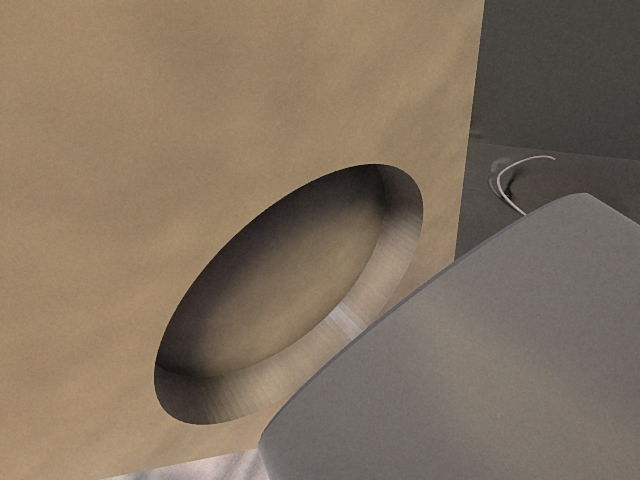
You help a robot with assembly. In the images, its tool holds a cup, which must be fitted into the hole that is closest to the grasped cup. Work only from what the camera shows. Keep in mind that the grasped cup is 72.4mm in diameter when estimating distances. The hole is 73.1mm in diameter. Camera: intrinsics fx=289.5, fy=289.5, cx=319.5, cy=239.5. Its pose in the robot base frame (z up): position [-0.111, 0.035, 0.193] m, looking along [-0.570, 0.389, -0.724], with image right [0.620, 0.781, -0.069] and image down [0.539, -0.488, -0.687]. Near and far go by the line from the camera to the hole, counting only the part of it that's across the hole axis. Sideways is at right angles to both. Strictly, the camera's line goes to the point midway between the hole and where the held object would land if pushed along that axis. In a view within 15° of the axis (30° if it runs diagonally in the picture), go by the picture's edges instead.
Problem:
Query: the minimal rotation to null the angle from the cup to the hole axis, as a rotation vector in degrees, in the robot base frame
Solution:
[0, -7, 8]
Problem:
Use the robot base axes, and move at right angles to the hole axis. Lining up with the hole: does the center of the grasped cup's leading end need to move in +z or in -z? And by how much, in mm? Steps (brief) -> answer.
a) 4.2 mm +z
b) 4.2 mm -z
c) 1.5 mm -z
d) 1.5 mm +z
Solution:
Move down in the image ≈ 11.1 mm, along [0.00, -0.92, -0.38]
Move away from the camera ≈ 0.0 mm, along [0.00, 0.38, -0.92]
z: 11.1 × -0.38 + 0.0 × -0.92 = -4.2 mm
Answer: b
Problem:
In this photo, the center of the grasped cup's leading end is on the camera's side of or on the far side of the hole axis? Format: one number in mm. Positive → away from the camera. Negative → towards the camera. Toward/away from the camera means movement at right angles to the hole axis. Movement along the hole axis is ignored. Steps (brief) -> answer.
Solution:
Leading end at [423, 336], hole at [322, 308]
Gap along the axis ≈ 20.7 mm
Pushed straight in, it lands at [353, 275]
Its miss has a component of 0.0 px away from the camera
Scale that way ≈ 1.78 px/mm
Offset = 0.0 / 1.78 = 0.0 mm
Answer: 0.0
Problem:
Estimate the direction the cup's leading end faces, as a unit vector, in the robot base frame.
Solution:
[-0.98, 0.14, 0.12]
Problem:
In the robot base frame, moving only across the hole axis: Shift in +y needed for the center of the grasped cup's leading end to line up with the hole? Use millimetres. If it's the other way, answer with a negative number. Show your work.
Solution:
Move down in the image ≈ 11.1 mm, along [0.00, -0.92, -0.38]
Move away from the camera ≈ 0.0 mm, along [0.00, 0.38, -0.92]
y: 11.1 × -0.92 + 0.0 × 0.38 = -10.2 mm
Answer: -10.2
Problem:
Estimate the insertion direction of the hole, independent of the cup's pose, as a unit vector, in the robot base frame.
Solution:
[-1.00, 0.00, 0.00]
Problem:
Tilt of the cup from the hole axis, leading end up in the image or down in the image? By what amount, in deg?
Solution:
10 deg up
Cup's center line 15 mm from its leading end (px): [482, 409]
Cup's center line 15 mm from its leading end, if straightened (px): [493, 399]
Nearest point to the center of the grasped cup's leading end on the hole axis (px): [386, 377]
